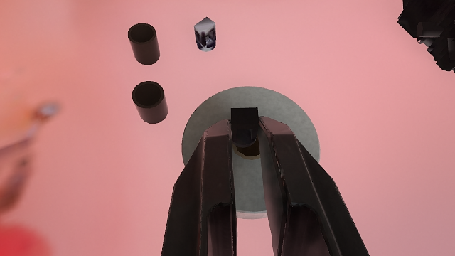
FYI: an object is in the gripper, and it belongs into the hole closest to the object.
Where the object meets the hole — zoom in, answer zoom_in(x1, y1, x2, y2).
zoom_in(190, 80, 290, 180)
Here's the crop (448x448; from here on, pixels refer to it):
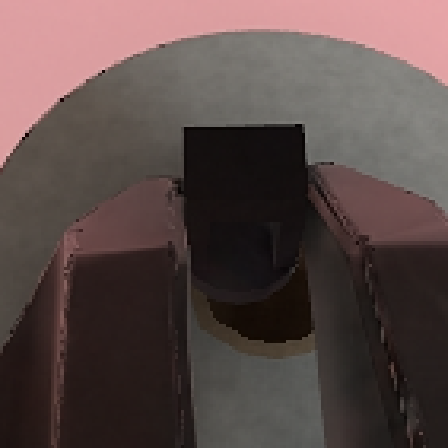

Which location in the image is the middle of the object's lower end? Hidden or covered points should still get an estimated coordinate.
(237, 249)

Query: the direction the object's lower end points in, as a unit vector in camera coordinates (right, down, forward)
[0.01, 0.47, 0.88]

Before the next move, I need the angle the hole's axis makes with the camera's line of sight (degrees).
25 deg

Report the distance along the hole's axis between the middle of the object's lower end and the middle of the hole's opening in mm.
9 mm

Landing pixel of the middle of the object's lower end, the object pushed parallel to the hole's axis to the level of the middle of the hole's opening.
(232, 288)

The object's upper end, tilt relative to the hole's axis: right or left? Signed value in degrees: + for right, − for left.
0

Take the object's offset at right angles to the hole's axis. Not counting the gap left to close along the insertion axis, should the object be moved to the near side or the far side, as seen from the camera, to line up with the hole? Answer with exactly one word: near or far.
far

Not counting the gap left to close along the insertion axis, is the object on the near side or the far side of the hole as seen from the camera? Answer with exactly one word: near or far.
near
